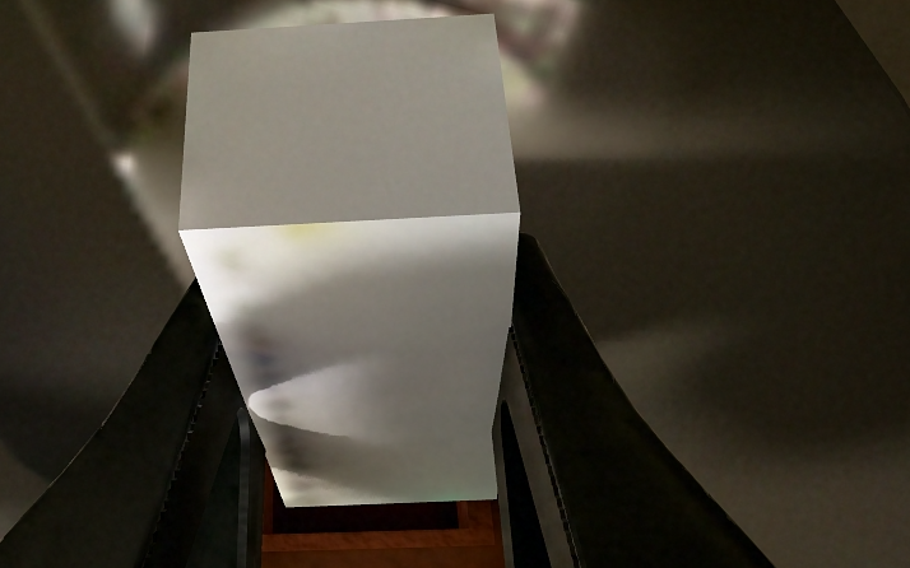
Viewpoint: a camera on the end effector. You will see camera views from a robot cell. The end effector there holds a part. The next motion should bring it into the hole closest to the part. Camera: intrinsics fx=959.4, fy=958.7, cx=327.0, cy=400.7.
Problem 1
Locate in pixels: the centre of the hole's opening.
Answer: (363, 460)

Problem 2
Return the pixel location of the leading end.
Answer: (386, 427)

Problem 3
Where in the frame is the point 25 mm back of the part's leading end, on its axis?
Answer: (385, 344)

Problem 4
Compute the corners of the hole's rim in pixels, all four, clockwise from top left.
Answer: (266, 398), (455, 392), (469, 528), (263, 534)

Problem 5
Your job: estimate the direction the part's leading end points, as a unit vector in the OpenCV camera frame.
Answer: [0.06, 0.45, 0.89]

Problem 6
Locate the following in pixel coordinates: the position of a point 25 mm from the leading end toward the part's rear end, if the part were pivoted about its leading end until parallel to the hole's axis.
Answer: (388, 328)

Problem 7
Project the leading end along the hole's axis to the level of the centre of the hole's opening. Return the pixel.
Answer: (386, 461)

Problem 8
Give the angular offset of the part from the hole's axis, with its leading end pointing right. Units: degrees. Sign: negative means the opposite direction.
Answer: +1.0

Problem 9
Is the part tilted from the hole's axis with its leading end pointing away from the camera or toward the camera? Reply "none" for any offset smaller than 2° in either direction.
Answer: Away

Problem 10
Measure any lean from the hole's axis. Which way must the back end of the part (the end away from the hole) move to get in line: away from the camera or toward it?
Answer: Away from the camera
